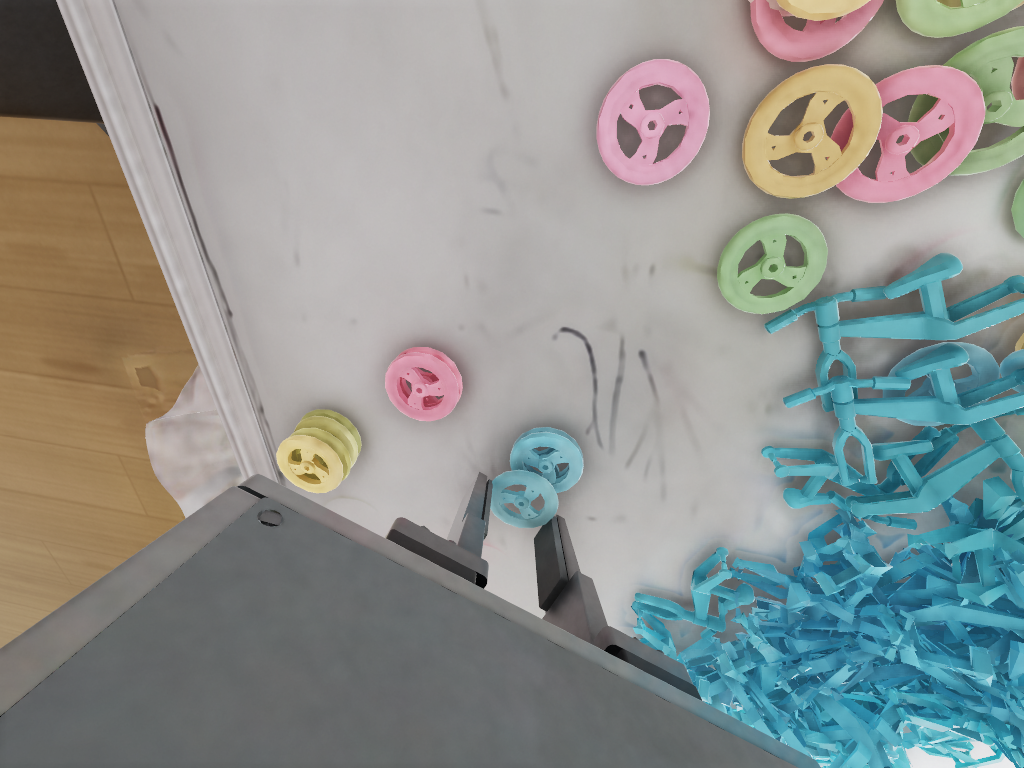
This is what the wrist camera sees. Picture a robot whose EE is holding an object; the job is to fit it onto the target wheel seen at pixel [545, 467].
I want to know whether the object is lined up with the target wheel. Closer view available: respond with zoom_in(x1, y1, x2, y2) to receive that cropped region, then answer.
zoom_in(420, 390, 620, 590)
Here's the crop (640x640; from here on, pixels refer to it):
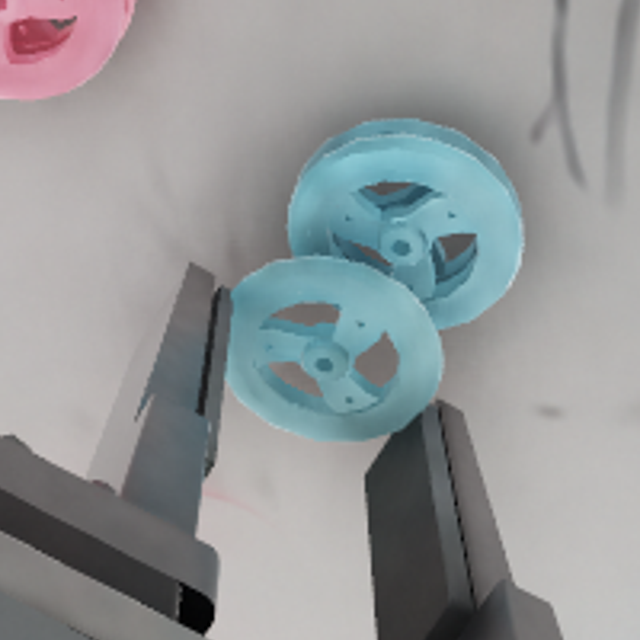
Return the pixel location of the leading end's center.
(329, 338)
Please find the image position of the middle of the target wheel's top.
(401, 248)
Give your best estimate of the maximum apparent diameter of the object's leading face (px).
225 px
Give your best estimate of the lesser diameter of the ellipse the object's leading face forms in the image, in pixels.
166 px
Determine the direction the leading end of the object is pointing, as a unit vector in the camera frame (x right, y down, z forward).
[0.17, -0.47, 0.87]
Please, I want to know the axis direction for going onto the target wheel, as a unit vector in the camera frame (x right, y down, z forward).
[0.18, -0.46, 0.87]
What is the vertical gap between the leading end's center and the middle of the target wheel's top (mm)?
1.4 mm
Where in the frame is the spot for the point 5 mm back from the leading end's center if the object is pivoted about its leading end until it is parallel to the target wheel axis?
(323, 365)
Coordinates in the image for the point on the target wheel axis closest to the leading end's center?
(400, 254)
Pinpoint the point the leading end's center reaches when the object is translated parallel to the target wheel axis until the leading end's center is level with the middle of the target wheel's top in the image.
(331, 331)
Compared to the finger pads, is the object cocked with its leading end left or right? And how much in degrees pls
0°
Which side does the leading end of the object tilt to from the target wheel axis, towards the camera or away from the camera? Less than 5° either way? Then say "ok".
ok
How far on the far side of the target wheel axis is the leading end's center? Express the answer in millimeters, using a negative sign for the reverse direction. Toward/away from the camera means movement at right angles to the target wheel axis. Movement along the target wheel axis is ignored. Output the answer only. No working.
+16.5
